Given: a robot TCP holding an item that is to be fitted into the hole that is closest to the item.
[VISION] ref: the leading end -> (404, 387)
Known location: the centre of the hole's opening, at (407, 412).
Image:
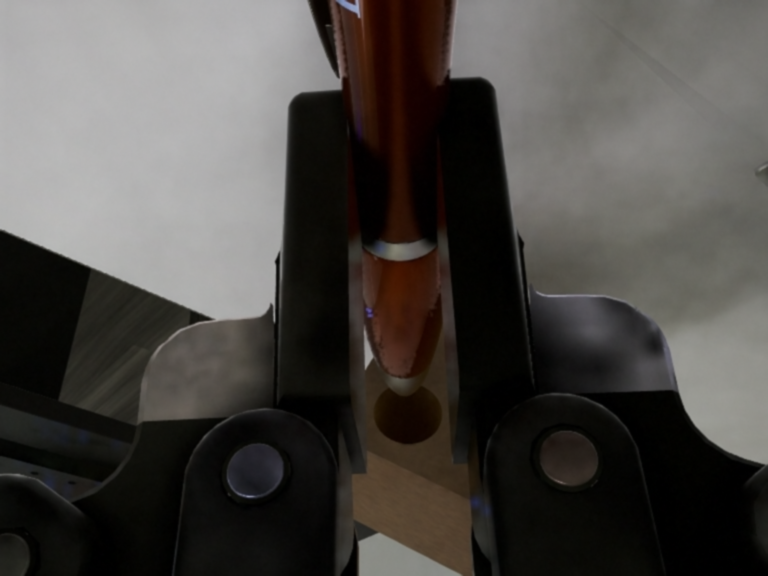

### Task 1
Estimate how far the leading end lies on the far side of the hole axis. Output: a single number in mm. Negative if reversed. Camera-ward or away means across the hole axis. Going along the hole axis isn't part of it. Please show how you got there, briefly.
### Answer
Leading end at (404, 387), hole at (407, 412)
Gap along the axis ≈ 17.2 mm
Pushed straight in, it lands at (404, 430)
Its miss has a component of 17.2 px toward the camera
Scale that way ≈ 4.39 px/mm
Offset = 17.2 / 4.39 = 3.9 mm
Final answer: -3.9
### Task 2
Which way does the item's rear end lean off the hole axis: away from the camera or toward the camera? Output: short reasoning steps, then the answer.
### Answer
If it were straight, the item would be seen about 30° from end-on
It's seen about 23° from end-on
Its rear end leans 30 - 23 = 7° toward the camera, so its leading end points away from the camera
Final answer: toward
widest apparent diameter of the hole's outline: 69 px
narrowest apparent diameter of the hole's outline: 60 px
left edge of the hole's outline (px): (373, 412)
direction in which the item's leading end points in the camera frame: [0.04, 0.51, 0.86]
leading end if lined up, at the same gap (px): (408, 369)
